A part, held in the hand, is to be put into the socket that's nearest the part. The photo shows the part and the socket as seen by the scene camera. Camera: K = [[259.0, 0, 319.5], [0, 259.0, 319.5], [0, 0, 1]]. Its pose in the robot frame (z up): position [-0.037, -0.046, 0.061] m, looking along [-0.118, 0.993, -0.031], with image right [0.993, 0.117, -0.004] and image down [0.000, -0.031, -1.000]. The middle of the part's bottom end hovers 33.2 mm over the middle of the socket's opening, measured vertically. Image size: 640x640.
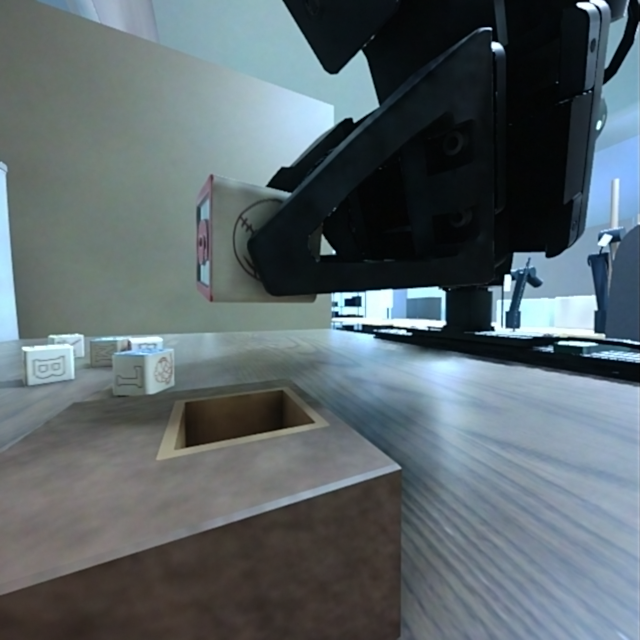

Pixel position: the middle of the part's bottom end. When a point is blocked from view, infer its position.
(253, 297)

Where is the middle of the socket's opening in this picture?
(243, 411)

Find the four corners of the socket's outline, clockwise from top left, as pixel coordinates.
(184, 402), (282, 389), (316, 423), (173, 450)

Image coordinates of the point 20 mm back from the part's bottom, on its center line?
(255, 232)

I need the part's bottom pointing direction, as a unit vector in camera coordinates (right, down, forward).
[-0.09, 0.98, 0.19]

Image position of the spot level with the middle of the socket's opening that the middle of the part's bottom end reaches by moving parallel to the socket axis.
(254, 399)

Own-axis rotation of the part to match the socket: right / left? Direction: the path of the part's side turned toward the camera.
Left

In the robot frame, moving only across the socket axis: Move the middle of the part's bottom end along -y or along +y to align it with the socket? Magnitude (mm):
-y, 10.3 mm

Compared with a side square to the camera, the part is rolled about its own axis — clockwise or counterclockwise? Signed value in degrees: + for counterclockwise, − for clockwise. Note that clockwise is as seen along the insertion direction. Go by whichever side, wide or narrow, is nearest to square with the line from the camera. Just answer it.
17

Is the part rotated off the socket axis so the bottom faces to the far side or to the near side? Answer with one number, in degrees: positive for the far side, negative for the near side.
10

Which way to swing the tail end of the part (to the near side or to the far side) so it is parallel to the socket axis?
Far side

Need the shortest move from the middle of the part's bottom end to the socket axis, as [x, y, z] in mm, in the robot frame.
[0.6, -10.3, 0.0]

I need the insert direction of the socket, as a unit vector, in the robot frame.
[0.00, 0.00, -1.00]

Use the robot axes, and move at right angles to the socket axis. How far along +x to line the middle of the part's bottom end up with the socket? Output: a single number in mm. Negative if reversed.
0.6

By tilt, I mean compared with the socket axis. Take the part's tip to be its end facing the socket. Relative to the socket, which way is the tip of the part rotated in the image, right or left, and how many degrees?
Left, 3 degrees

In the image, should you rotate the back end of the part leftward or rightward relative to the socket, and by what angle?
Leftward, 3°

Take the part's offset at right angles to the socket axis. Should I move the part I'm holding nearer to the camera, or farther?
I should move it nearer.

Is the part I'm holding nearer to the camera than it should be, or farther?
It's farther than it should be.

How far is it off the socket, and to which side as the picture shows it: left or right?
3.3 mm to the right

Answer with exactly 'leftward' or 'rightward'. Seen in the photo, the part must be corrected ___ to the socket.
leftward
